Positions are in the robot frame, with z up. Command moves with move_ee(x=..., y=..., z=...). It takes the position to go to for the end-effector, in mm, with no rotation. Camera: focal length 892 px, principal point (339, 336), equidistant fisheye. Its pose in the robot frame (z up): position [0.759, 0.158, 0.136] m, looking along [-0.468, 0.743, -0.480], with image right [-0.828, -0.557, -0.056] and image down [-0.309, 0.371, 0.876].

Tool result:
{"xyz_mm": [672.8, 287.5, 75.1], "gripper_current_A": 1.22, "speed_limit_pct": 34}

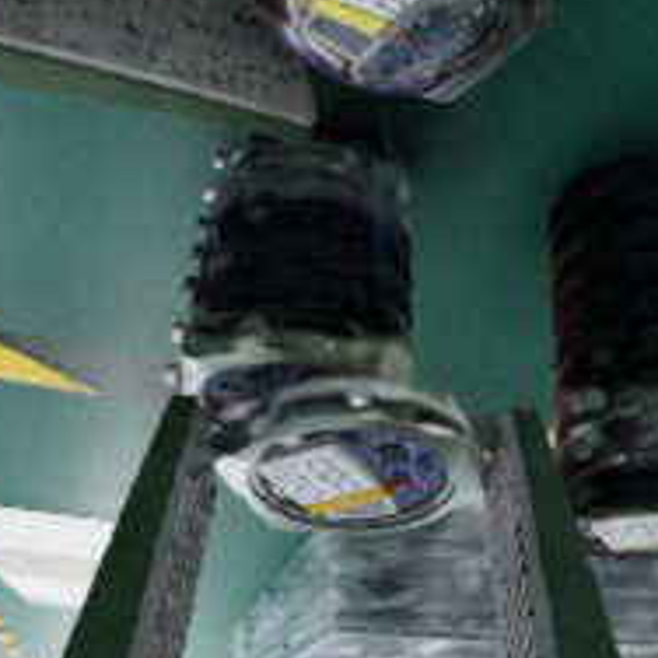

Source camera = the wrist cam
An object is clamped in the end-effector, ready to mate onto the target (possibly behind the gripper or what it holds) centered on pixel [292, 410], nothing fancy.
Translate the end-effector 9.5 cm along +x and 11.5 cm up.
move_ee(x=767.8, y=287.5, z=190.1)
